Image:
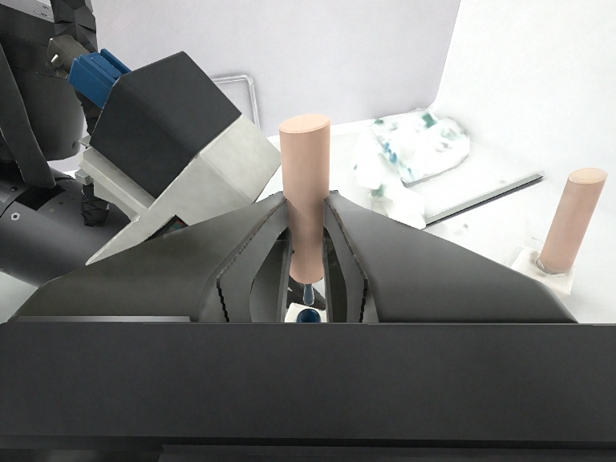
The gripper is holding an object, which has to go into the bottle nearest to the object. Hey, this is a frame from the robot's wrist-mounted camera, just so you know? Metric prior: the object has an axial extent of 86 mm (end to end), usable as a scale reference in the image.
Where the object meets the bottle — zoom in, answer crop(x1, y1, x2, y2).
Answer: crop(240, 250, 340, 350)
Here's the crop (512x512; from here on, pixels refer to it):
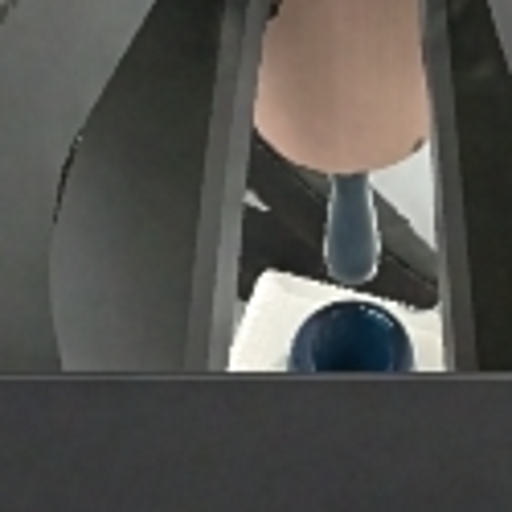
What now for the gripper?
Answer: Shift the object 1.7 mm toward the camera. Then guide it straight in.
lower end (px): (352, 270)
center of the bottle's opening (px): (351, 347)
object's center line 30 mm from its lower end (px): (347, 51)
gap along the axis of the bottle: 9.8 mm
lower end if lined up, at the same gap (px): (350, 287)
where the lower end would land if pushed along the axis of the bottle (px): (353, 331)
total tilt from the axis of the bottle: 1.5°
